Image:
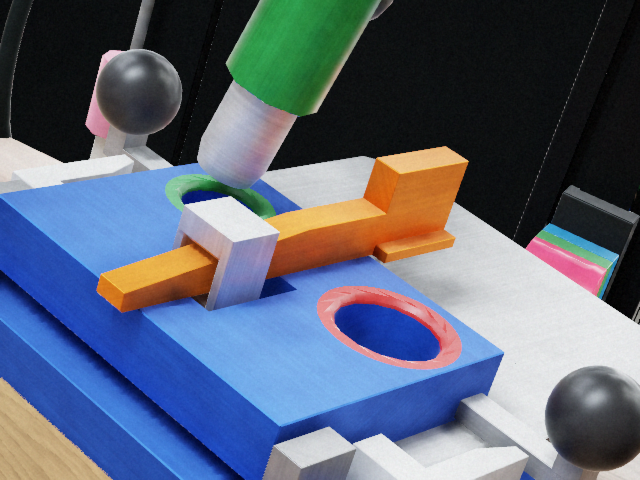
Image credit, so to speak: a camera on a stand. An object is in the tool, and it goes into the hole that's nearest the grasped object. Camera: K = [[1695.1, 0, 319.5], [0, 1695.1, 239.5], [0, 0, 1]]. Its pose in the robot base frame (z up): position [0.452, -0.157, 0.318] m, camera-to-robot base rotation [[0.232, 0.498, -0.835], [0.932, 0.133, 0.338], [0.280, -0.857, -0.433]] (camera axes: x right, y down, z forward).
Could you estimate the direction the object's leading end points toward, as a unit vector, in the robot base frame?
[-0.01, -0.22, -0.98]
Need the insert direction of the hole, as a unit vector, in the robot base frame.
[0.00, 0.00, -1.00]
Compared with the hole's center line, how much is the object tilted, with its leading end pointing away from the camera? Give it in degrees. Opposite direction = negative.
-3
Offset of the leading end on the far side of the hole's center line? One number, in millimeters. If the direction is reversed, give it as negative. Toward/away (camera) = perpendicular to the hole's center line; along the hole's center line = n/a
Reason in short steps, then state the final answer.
Leading end at [223, 172], hole at [220, 202]
Gap along the axis ≈ 6.1 mm
Pushed straight in, it lands at [217, 194]
Its miss has a component of 6.3 px farther from the camera
Scale that way ≈ 1.81 px/mm
Offset = 6.3 / 1.81 = 3.5 mm
Answer: 3.5
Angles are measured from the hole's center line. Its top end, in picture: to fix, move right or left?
left
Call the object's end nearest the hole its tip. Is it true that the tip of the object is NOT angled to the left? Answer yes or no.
no
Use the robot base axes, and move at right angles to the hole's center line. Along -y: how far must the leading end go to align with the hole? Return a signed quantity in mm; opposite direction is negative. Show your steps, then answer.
Move right ≈ 1.3 mm, along [0.31, 0.95, 0.00]
Move farther from the camera ≈ -3.5 mm, along [-0.95, 0.31, 0.00]
y: 1.3 × 0.95 + -3.5 × 0.31 = 0.1 mm
Answer: -0.1
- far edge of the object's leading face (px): [226, 161]
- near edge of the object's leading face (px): [220, 183]
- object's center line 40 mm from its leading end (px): [304, 28]
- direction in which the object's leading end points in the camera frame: [-0.48, 0.80, 0.36]
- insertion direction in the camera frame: [-0.28, 0.86, 0.43]
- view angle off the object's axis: 69°
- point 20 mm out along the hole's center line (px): [242, 126]
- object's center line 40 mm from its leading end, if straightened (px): [269, 17]
